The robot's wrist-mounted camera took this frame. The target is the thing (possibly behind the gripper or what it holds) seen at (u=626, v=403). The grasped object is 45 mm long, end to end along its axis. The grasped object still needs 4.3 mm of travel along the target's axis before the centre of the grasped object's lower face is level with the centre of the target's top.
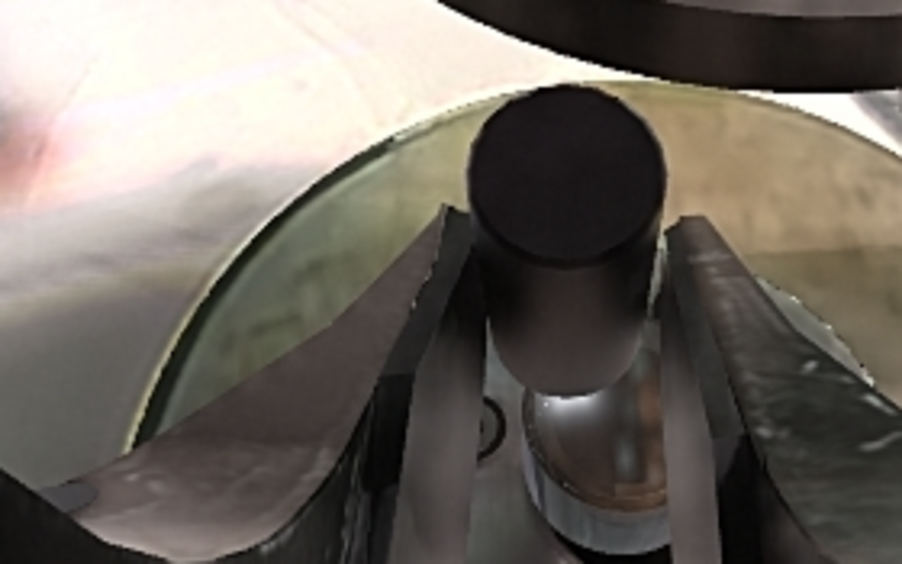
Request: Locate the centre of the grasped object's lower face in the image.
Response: (567, 324)
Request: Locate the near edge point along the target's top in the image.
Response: (621, 506)
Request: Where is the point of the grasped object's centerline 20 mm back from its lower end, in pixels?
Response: (566, 266)
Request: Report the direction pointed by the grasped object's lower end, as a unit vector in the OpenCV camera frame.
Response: [0.00, 0.46, 0.89]
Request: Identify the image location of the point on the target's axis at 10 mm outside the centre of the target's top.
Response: (630, 366)
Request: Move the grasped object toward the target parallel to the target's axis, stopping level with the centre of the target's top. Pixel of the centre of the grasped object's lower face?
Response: (566, 340)
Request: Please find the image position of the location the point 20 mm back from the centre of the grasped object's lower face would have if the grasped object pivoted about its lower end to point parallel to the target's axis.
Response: (569, 238)
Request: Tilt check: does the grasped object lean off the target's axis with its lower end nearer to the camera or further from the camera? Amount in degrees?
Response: 9° further
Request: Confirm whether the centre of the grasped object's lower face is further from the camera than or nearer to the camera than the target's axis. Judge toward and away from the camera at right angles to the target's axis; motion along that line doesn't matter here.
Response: further
